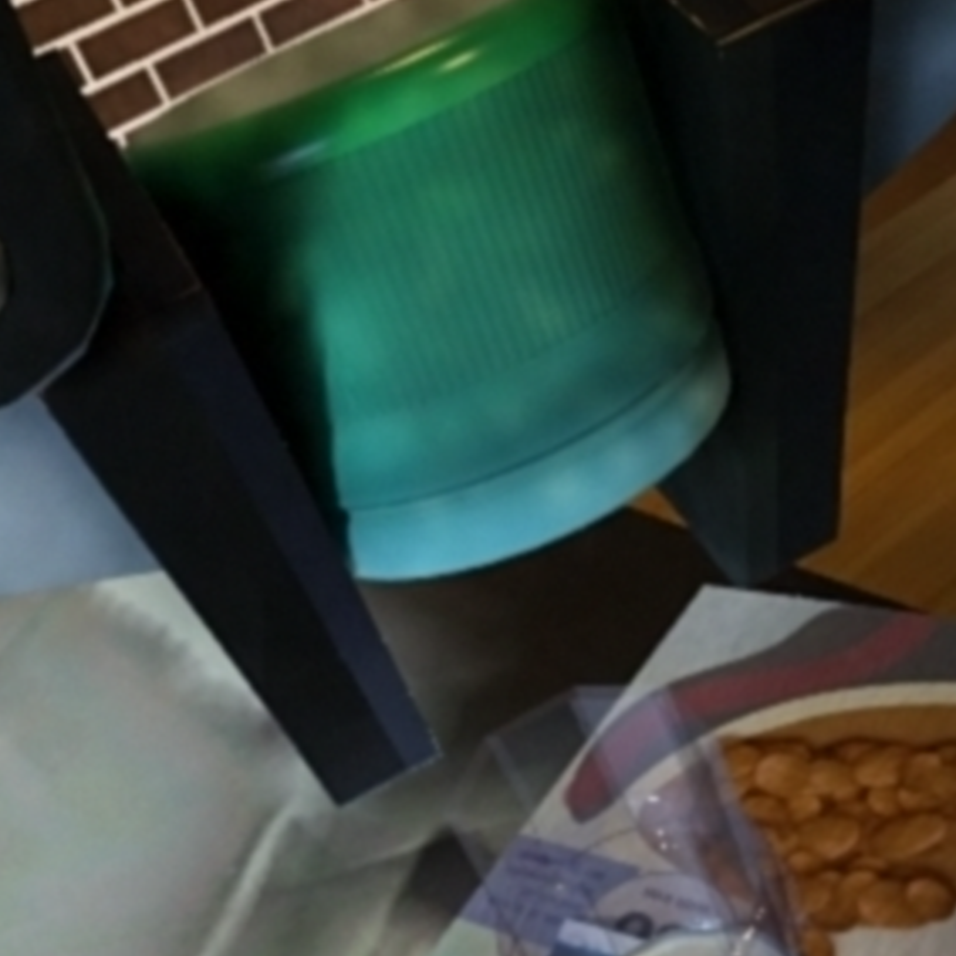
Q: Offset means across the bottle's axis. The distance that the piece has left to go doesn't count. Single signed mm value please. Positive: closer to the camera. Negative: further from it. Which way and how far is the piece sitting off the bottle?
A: 3.1
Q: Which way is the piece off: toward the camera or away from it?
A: Toward the camera, 3.1 mm.
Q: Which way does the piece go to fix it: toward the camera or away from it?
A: Away from the camera, 3.1 mm.
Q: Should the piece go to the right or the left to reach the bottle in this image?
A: The left
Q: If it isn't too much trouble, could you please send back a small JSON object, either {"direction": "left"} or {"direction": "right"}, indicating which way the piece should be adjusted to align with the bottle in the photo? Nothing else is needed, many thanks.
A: {"direction": "left"}
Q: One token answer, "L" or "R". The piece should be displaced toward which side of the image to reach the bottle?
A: L
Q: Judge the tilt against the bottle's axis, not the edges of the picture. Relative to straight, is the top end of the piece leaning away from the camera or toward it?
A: It leans 2.6 degrees away from the camera.
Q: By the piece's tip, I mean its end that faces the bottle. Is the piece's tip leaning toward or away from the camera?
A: It's leaning toward the camera.
